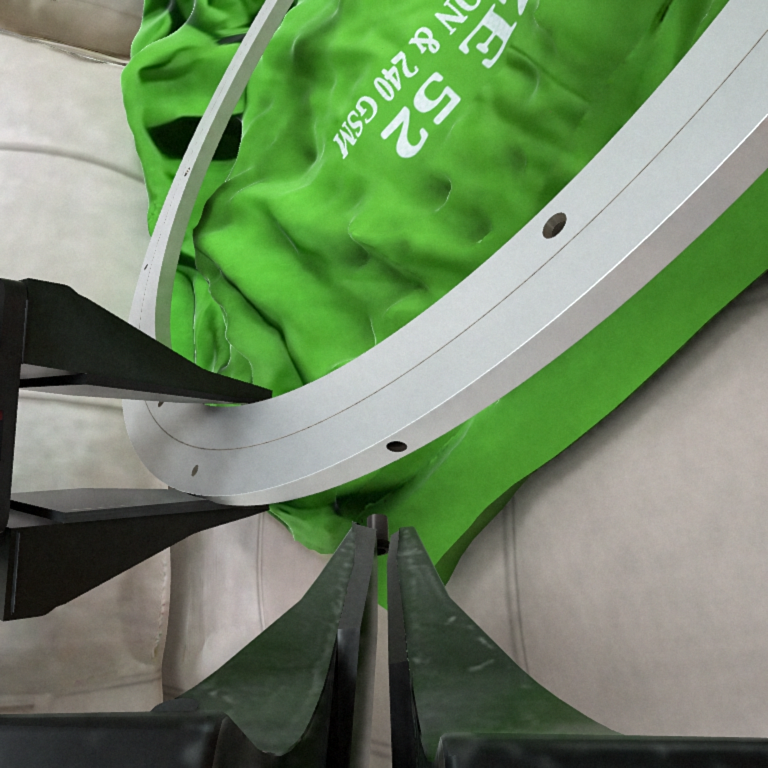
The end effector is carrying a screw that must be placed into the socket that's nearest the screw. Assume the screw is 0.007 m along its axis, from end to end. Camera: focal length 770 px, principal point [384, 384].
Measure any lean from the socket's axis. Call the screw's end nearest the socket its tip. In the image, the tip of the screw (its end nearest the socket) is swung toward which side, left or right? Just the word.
left
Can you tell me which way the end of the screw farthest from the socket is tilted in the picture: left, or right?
Right
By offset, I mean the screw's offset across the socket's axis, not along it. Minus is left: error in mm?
-3.3 mm
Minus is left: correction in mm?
3.3 mm
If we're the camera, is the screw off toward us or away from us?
away from us
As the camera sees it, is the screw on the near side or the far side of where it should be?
the far side
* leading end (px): [377, 518]
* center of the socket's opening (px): [396, 446]
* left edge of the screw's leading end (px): [366, 518]
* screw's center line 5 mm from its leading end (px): [378, 541]
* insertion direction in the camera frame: [0.04, -0.81, 0.59]
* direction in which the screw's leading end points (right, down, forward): [-0.04, -0.81, 0.59]
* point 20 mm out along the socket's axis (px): [393, 534]
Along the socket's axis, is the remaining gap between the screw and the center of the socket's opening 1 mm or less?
no
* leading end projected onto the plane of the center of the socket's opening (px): [380, 450]
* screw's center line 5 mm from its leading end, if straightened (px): [376, 541]
